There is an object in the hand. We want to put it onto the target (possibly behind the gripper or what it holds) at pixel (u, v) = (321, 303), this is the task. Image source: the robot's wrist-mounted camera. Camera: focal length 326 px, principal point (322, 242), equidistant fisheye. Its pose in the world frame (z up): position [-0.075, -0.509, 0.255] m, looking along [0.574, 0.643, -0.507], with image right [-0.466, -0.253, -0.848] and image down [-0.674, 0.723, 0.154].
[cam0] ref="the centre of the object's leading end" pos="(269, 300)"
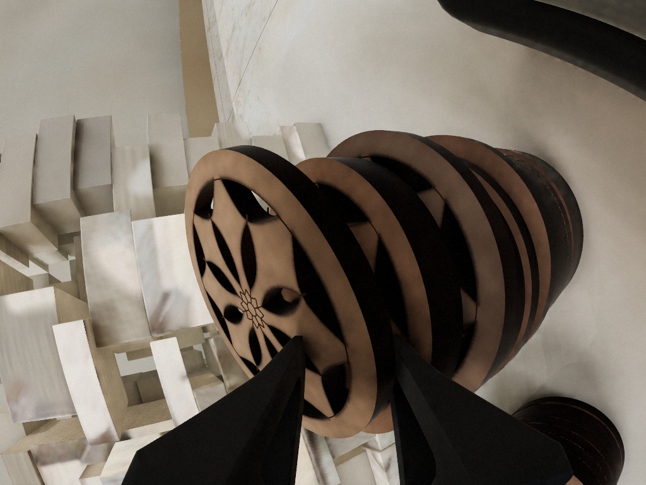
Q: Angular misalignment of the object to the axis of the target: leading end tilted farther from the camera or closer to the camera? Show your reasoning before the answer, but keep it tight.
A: Leading end at (269, 300)
10 mm back along its center line: (251, 309)
If it were straight, that would be at (248, 305)
The difference has a component of 0.7 px closer to the camera
At about 0.61 px/mm, that's 0.7 / 0.61 = 1.1 mm
Its rear end leans asin(1.1 / 10) = 6° that way, so its leading end points farther from the camera
Answer: farther
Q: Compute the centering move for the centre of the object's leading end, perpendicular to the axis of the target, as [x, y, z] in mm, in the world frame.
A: [-6.5, 4.0, 0.0]
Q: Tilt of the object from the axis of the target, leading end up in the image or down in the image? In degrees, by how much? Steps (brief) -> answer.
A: Leading end at (269, 300)
10 mm back along its center line: (251, 309)
If it were straight, that would be at (248, 305)
The difference has a component of 4.9 px down in the image
At about 2.3 px/mm, that's 4.9 / 2.3 = 2.1 mm
Its rear end leans asin(2.1 / 10) = 12° that way, so its leading end points up in the image
Answer: up, 12°
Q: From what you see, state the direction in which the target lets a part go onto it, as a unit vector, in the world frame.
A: [0.00, 0.00, -1.00]
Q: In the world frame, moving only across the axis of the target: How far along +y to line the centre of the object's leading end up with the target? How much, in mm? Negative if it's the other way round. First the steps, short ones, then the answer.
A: Move down in the image ≈ 7.6 mm, along [-0.85, 0.52, 0.00]
Move farther from the camera ≈ 0.1 mm, along [0.52, 0.85, 0.00]
y: 7.6 × 0.52 + 0.1 × 0.85 = 4.0 mm
Answer: +4.0
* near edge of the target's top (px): (423, 278)
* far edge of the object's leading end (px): (227, 315)
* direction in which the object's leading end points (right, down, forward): [0.72, -0.32, 0.62]
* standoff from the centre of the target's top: 25.0 mm
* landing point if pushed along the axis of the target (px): (317, 288)
